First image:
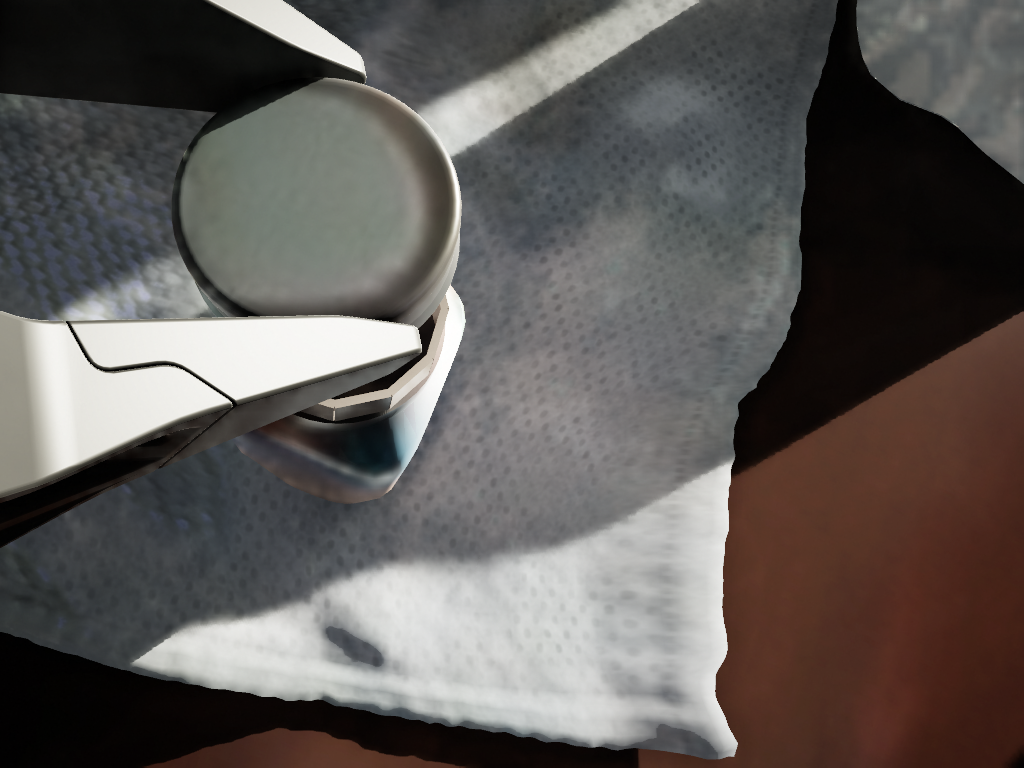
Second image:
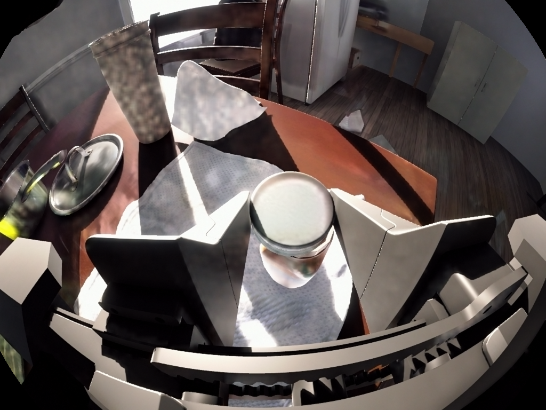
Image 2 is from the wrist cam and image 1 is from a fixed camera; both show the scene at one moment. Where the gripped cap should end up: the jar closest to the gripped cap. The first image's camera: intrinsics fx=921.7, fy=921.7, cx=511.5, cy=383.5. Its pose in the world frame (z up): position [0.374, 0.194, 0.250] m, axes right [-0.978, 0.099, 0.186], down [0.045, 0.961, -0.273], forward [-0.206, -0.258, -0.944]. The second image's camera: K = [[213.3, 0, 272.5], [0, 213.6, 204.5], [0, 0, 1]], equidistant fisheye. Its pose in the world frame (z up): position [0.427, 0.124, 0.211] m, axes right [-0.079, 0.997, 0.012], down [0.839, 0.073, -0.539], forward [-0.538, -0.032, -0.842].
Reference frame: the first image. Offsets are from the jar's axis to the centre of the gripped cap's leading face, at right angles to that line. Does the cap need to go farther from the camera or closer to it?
Closer to the camera, by 7.7 mm.
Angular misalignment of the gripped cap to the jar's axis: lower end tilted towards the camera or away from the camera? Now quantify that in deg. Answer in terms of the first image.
0.3° away
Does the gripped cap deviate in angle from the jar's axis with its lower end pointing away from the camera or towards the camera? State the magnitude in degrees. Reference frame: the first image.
0.3° away
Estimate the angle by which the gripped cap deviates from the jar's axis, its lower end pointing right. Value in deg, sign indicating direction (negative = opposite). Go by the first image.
4.8
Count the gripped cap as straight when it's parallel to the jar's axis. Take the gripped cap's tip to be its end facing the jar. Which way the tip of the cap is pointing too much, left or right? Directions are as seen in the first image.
It points too much to the right.
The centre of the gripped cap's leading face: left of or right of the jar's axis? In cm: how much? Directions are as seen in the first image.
0.23 cm left
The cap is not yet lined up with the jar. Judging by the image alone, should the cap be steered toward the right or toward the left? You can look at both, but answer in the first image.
Toward the right
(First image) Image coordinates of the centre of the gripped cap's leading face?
(326,237)
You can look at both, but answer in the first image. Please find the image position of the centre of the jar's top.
(340,301)
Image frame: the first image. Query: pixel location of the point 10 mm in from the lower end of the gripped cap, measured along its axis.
(320,208)
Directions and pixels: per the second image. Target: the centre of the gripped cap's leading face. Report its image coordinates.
(290,217)
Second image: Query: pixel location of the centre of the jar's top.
(303,222)
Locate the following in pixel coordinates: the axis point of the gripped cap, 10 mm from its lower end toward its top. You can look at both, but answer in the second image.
(292,208)
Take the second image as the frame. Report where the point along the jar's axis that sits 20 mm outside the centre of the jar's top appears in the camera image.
(309,203)
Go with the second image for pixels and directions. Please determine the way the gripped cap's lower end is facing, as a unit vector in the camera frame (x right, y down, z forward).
[-0.01, 0.47, 0.88]
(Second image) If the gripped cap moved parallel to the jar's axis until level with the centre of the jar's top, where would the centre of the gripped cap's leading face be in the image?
(289,224)
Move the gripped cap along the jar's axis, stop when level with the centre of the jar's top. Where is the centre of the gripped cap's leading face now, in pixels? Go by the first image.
(326,258)
